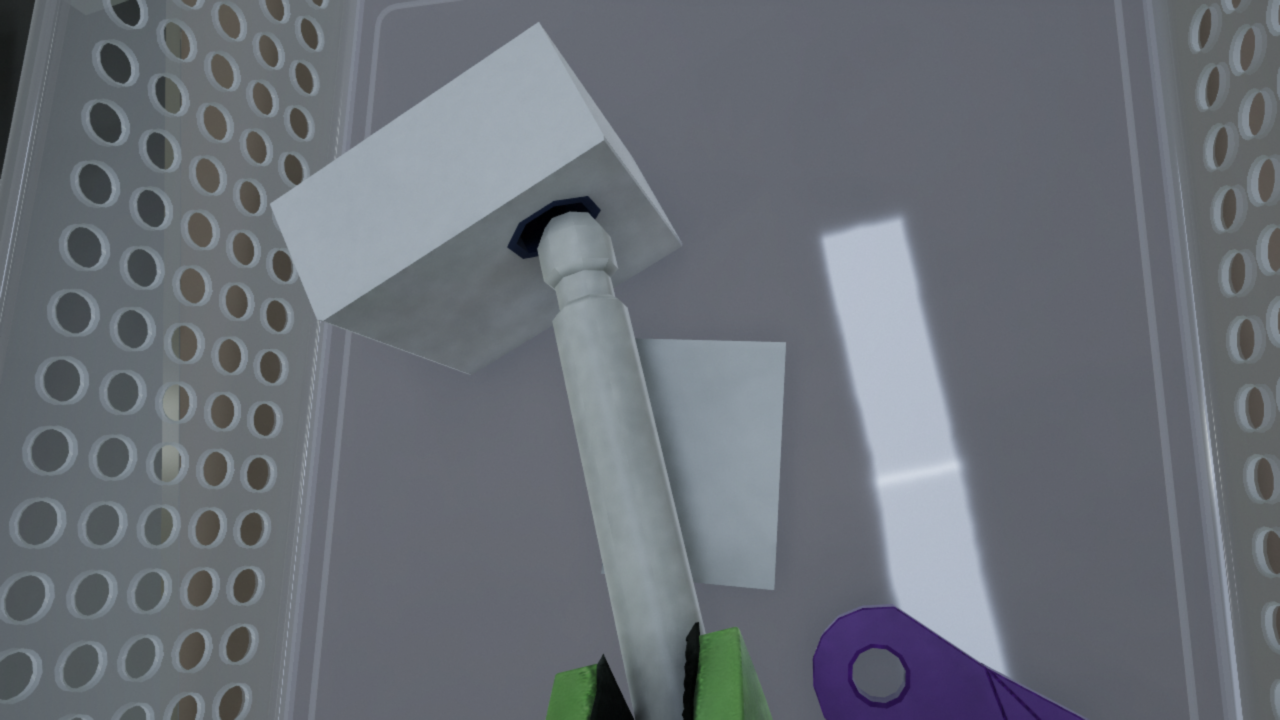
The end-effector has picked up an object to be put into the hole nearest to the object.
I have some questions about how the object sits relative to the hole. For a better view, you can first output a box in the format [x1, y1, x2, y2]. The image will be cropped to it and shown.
[430, 180, 760, 510]
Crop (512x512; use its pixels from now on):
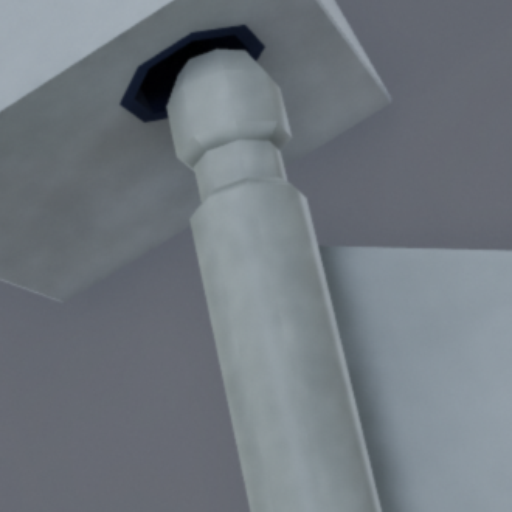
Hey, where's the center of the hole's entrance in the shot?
(193, 75)
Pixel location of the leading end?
(216, 66)
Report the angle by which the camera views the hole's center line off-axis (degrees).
63
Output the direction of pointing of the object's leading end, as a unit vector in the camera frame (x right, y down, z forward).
[-0.22, -0.92, 0.31]
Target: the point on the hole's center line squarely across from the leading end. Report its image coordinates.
(200, 87)
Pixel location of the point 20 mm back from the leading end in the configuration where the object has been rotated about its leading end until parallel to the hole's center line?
(295, 213)
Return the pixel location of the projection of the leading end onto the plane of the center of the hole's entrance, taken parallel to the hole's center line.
(209, 53)
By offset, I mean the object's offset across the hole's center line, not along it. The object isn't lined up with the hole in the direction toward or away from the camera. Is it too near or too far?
Too near
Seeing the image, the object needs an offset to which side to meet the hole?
The left
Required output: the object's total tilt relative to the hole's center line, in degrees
14
